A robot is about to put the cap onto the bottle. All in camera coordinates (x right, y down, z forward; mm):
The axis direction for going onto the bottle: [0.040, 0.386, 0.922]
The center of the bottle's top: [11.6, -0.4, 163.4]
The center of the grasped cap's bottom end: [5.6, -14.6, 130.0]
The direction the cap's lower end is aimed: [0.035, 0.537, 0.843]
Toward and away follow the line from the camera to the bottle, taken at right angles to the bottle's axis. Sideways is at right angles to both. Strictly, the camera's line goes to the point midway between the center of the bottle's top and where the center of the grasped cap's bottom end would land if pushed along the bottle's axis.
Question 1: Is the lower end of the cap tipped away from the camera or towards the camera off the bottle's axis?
towards

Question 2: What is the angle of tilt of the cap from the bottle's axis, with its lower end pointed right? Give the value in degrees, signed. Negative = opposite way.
0

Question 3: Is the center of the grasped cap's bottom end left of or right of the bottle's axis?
left
